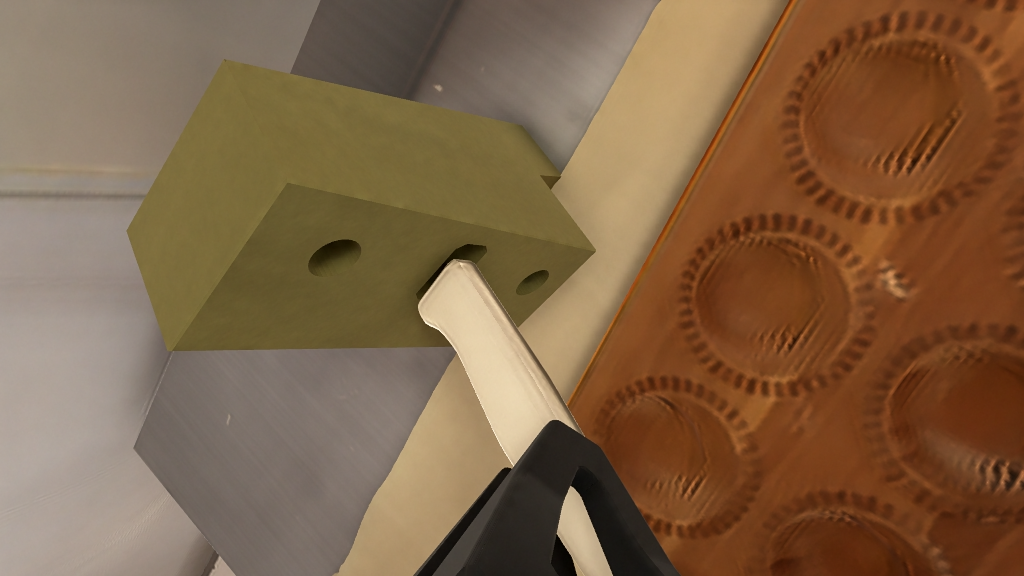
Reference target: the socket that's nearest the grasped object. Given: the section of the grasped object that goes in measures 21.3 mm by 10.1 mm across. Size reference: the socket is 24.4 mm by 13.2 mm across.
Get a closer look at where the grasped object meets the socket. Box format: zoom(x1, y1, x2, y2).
zoom(320, 160, 630, 470)
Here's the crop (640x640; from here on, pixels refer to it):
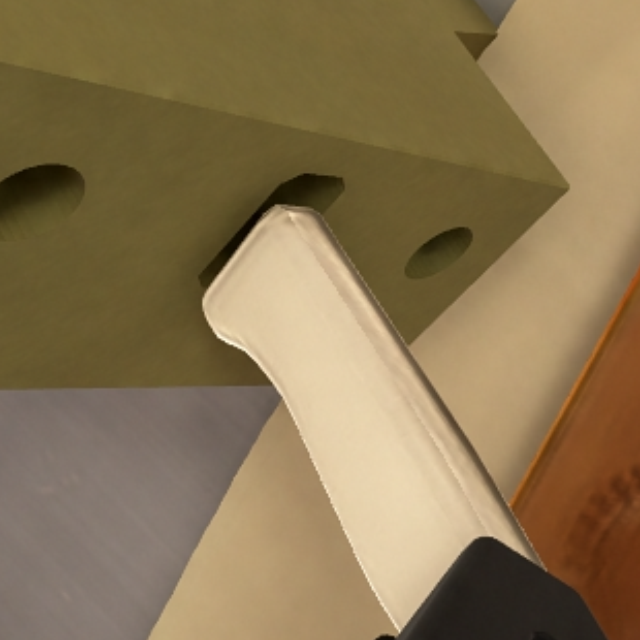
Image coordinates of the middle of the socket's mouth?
(271, 233)
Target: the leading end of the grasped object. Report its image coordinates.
(254, 250)
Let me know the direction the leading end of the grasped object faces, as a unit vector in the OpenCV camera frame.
[-0.47, -0.71, 0.52]
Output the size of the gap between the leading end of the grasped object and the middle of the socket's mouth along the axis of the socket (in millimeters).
2 mm
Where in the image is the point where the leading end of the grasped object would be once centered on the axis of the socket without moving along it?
(278, 243)
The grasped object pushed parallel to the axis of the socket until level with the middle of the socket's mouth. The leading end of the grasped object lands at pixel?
(247, 239)
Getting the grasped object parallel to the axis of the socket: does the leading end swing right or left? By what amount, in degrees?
Left, 0.5°
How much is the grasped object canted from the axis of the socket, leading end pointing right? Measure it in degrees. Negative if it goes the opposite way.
+0.5
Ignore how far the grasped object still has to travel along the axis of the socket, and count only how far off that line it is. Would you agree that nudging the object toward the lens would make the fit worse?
Yes
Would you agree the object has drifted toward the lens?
Yes
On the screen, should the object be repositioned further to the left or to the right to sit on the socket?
It should be repositioned further to the right.
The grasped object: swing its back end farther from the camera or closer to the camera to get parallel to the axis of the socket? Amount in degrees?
Farther, 6.2°
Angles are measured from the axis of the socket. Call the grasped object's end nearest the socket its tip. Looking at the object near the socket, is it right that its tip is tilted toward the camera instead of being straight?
No
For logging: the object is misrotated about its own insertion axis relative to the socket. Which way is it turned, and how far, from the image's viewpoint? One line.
counterclockwise 2.5 degrees
